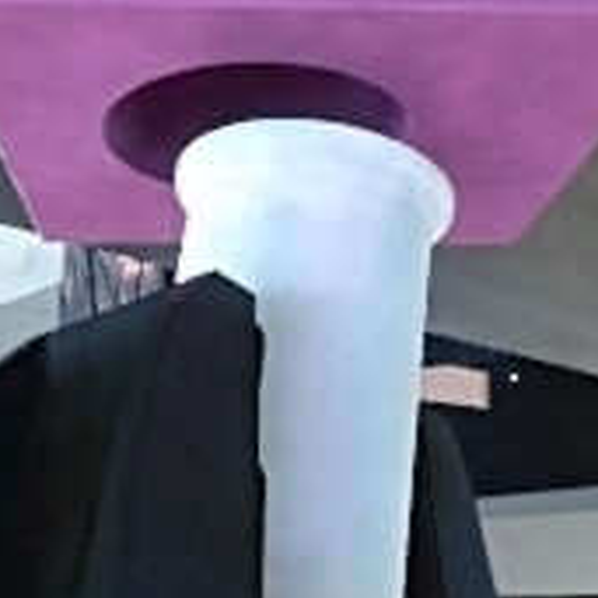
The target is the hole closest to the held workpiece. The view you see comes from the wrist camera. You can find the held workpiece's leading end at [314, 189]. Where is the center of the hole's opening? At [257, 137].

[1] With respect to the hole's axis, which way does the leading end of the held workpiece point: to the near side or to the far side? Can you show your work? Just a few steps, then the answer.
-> If it were straight, the held workpiece would be seen about 68° from end-on
It's seen about 63° from end-on
Its rear end leans 68 - 63 = 5° to the near side, so its leading end points to the far side
So: Far side

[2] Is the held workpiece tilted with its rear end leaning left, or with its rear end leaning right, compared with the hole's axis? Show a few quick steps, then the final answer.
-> Leading end at [314, 189]
30 mm back along its center line: [277, 469]
If it were straight, that would be at [323, 476]
The difference has a component of 46.4 px left
At about 10.41 px/mm, that's 46.4 / 10.41 = 4.5 mm
Its rear end leans asin(4.5 / 30) = 9° that way, so its leading end points right
So: Left

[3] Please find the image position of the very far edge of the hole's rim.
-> [262, 194]

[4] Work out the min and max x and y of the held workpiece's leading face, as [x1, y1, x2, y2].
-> [177, 116, 454, 247]

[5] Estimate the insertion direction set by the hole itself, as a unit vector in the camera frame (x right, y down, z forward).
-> [-0.02, -0.94, 0.34]

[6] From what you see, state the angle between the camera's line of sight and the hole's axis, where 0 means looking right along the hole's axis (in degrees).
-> 65

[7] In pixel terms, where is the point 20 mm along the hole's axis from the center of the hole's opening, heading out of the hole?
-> [259, 317]

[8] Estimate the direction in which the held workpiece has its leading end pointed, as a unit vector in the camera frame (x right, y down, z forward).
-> [0.12, -0.90, 0.41]

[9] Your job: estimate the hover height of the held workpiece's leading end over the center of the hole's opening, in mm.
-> 5.9

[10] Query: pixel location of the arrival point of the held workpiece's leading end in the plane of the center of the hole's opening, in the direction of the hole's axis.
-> [312, 140]
